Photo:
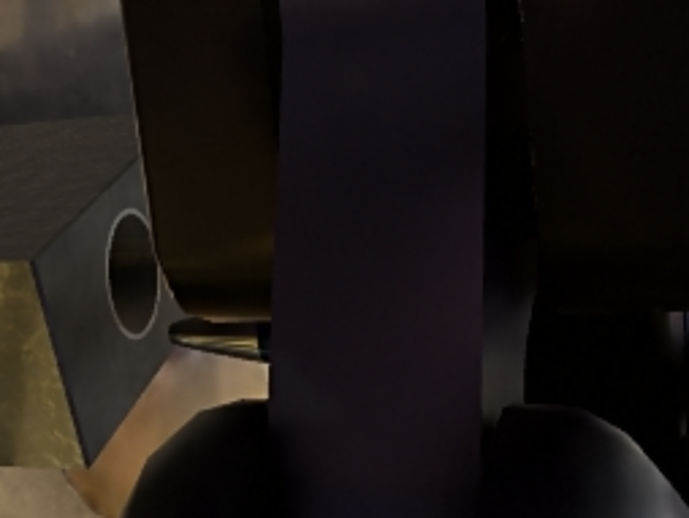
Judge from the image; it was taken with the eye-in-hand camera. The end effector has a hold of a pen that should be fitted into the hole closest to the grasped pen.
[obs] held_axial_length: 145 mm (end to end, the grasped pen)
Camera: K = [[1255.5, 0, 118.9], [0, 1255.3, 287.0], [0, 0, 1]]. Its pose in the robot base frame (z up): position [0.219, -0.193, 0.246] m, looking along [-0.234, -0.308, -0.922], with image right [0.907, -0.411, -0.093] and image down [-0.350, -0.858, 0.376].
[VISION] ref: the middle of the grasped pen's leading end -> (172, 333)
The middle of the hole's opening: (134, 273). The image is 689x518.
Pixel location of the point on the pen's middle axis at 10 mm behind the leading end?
(240, 332)
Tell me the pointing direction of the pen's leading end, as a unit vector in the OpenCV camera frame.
[-0.89, 0.03, 0.45]
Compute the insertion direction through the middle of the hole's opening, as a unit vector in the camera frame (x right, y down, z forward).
[-0.90, 0.03, 0.44]
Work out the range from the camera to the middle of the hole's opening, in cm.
17.4 cm
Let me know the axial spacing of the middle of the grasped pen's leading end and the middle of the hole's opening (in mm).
4.5 mm
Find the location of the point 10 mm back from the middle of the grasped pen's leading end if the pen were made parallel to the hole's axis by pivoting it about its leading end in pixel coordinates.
(240, 332)
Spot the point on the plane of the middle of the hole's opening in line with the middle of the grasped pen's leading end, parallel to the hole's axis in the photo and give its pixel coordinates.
(143, 333)
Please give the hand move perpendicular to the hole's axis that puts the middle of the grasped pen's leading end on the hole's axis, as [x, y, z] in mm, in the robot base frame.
[2.2, 8.3, -1.1]
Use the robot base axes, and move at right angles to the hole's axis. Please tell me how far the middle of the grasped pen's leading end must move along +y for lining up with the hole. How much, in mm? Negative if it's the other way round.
8.3
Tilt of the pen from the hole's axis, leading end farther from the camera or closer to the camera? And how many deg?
farther, 1°
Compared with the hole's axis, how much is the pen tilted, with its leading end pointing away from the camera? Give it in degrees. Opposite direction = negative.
1
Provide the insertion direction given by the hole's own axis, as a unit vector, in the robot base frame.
[-0.93, 0.21, -0.31]
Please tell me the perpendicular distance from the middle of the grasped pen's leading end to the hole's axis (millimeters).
8.7 mm
